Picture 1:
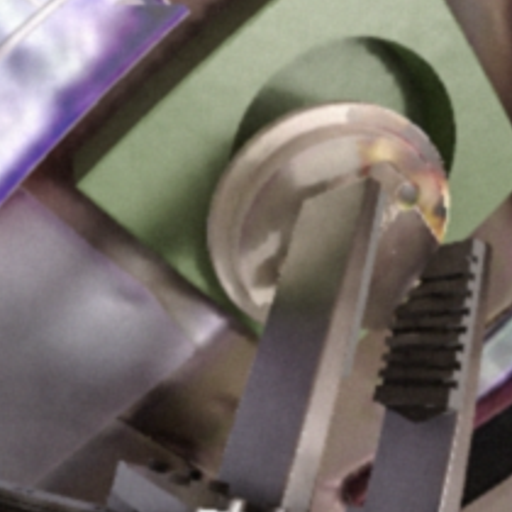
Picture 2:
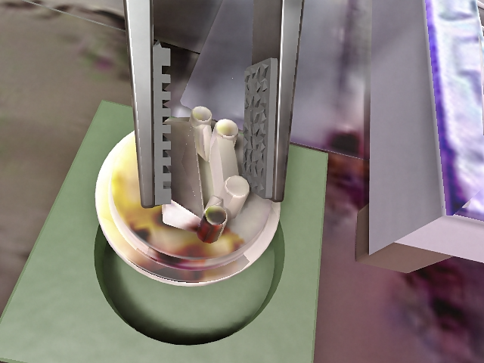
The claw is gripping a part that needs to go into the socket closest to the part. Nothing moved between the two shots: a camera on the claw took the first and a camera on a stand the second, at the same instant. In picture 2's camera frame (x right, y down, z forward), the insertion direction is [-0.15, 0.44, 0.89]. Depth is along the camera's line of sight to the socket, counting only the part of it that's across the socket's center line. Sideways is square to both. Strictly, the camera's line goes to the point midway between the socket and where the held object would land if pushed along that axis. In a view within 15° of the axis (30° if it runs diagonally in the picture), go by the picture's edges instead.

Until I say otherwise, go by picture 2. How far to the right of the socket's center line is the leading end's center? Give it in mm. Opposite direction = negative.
-2.0

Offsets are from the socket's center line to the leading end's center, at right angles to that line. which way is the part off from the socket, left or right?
left

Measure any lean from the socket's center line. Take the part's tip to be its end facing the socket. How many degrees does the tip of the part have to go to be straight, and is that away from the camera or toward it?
3°, away from the camera

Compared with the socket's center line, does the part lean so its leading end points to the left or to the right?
left

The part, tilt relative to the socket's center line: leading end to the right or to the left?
left

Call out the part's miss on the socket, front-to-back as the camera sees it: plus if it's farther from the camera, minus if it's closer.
+15.6 mm

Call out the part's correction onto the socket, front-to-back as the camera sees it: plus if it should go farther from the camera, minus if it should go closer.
-15.6 mm
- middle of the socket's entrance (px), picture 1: (352, 163)
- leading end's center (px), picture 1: (331, 222)
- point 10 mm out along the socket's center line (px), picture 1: (369, 177)
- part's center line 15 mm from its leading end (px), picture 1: (352, 247)
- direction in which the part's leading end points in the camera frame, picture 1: [-0.31, -0.42, 0.85]
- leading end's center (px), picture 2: (192, 196)
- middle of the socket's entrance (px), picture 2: (193, 241)
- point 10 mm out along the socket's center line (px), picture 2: (194, 233)
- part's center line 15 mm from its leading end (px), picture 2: (197, 176)
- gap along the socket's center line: 7.0 mm
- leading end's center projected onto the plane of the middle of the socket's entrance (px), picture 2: (191, 203)
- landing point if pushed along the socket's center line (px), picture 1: (320, 211)
